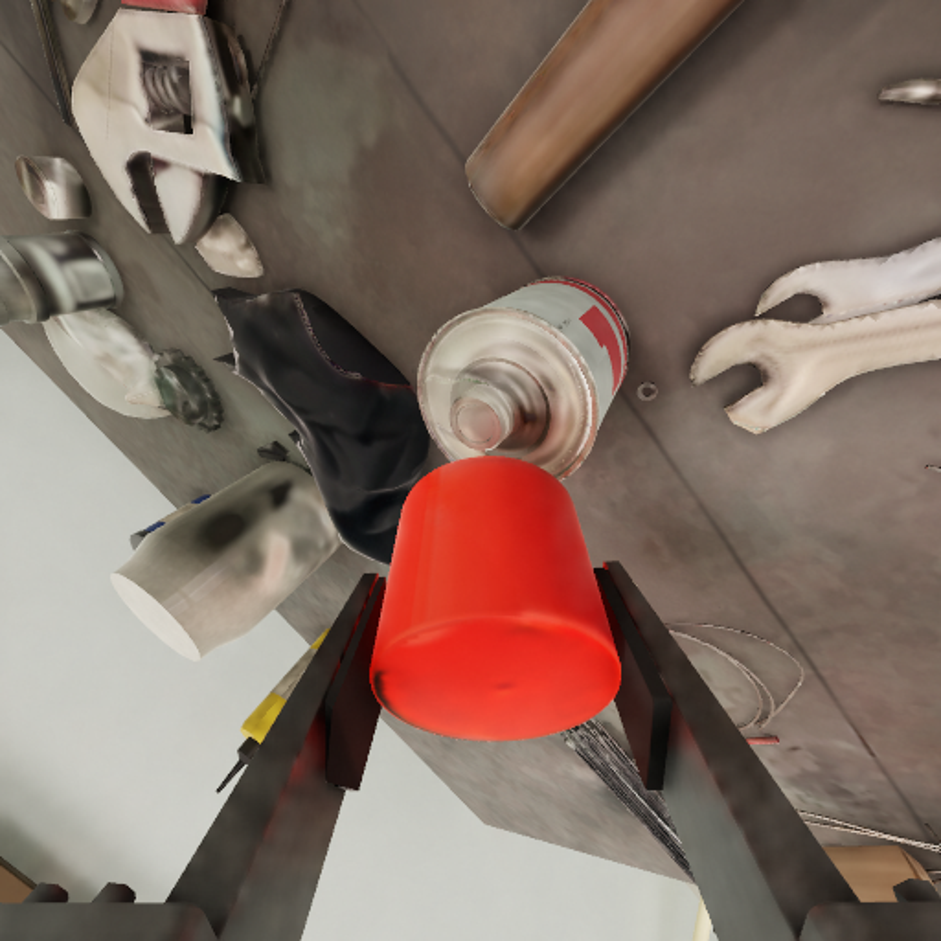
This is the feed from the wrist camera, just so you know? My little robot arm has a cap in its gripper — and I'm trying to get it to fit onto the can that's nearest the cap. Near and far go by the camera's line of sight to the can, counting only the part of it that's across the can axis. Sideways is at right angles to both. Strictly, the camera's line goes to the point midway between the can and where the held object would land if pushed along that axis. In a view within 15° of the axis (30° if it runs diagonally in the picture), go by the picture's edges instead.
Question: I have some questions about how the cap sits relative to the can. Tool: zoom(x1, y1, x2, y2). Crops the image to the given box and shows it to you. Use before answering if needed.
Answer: zoom(260, 360, 780, 880)
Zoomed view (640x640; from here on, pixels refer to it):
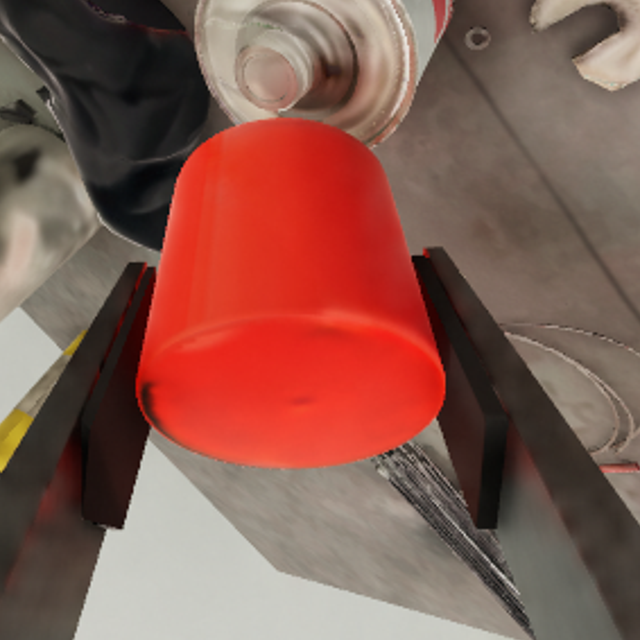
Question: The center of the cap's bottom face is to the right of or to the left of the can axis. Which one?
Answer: right
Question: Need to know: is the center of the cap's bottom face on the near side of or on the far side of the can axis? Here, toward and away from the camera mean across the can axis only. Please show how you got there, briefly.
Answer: Leading end at x=281, y=207, can at x=265, y=79
Gap along the axis ≈ 23.4 mm
Pushed straight on, it lands at x=313, y=159
Its miss has a component of 30.2 px to the far side
Scale that way ≈ 2.71 px/mm
Offset = 30.2 / 2.71 = 11.1 mm
Answer: far side
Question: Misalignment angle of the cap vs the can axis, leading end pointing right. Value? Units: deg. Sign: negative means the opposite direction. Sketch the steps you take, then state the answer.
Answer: Leading end at x=281, y=207
50 mm back along its center line: x=289, y=400
If it were straight, that would be at x=172, y=369
The difference has a component of 106.2 px right
At about 5.48 px/mm, that's 106.2 / 5.48 = 19.4 mm
Its tail end leans asin(19.4 / 50) = 23° that way, so its leading end points left
Answer: -23
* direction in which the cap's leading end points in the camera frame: [0.01, -0.58, 0.81]
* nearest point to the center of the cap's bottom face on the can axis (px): x=224, y=118
